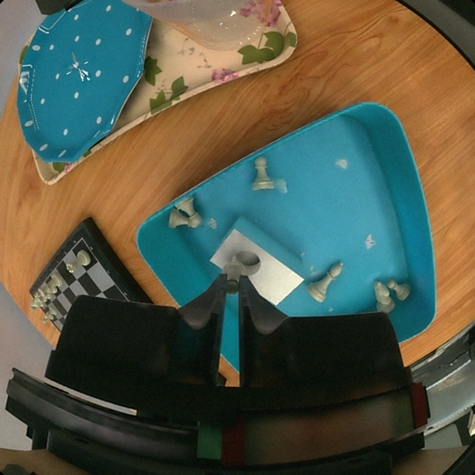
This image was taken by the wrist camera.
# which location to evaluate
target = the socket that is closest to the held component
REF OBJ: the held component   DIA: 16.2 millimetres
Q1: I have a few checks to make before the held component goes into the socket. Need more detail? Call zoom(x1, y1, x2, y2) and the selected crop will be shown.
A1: zoom(160, 210, 260, 310)
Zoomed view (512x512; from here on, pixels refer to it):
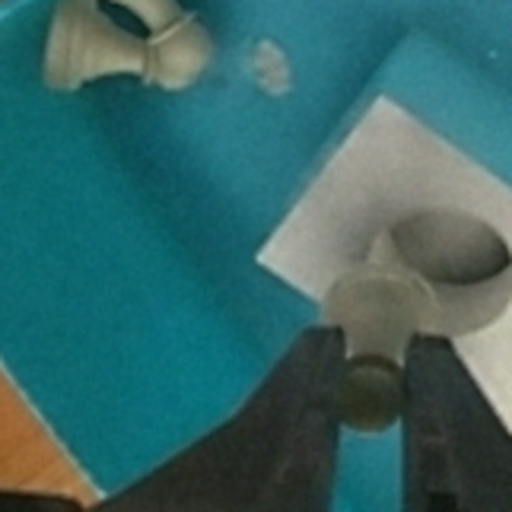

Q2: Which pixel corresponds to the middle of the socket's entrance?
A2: [442, 273]

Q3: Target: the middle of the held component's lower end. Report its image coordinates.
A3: [381, 311]

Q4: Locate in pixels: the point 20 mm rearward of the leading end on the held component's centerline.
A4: [369, 400]

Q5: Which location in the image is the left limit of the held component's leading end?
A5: [323, 296]

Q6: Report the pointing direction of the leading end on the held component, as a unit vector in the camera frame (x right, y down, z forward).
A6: [0.06, -0.42, 0.91]

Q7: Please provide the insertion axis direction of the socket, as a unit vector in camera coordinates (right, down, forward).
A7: [0.18, -0.39, 0.90]

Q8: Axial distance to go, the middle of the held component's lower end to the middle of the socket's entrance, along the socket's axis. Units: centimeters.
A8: 0.77 cm

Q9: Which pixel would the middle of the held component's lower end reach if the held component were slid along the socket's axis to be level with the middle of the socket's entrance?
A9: [391, 283]

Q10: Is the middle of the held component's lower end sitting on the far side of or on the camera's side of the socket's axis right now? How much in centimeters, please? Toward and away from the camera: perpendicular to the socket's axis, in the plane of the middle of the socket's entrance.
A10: Far side, 0.42 cm

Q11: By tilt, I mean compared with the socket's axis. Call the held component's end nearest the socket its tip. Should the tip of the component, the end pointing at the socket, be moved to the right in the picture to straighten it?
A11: Yes

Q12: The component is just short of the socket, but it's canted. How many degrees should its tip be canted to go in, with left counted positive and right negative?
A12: -7°

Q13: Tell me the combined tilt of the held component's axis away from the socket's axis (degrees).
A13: 7 degrees
